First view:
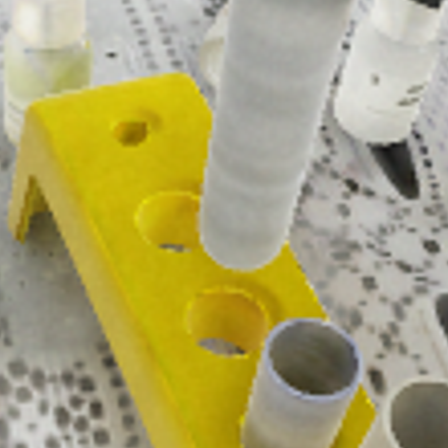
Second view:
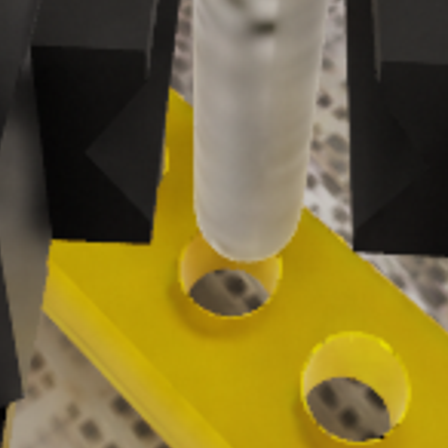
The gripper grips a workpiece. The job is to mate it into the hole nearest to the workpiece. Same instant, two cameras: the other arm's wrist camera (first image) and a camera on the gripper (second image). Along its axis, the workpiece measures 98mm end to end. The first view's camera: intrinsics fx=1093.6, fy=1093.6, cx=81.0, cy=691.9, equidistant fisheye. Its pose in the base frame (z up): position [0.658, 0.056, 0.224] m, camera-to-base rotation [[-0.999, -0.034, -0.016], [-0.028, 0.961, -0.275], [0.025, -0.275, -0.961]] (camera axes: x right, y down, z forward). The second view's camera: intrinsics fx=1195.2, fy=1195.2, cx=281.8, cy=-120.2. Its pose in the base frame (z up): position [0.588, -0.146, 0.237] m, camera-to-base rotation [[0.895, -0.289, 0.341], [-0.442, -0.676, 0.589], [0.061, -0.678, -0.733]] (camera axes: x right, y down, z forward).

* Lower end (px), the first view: [238, 245]
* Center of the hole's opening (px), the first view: [227, 321]
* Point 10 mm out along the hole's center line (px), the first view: [235, 291]
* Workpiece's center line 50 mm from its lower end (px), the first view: [280, 51]
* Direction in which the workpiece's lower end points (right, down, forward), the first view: [0.00, 0.21, 0.98]
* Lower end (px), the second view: [247, 226]
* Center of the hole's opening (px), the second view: [230, 267]
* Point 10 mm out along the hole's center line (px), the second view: [232, 239]
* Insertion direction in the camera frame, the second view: [-0.06, 0.68, 0.73]
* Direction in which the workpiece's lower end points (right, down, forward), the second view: [-0.05, 0.72, 0.69]
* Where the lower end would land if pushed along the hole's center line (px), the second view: [242, 283]
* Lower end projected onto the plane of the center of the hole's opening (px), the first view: [223, 308]

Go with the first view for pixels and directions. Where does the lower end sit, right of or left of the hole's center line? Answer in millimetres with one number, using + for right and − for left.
-1.4

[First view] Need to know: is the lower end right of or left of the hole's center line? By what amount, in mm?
Left, 1.4 mm

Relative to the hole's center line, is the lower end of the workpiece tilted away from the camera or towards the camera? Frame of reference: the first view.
Away

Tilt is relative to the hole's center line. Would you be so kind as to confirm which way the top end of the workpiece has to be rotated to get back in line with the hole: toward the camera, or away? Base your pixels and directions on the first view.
Away

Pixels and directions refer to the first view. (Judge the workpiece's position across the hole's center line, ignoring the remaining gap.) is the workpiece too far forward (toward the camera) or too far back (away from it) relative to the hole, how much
too far back, 3.0 mm

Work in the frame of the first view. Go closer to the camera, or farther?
Closer.

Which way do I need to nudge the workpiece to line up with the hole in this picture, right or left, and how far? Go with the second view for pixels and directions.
Left, 2.1 mm
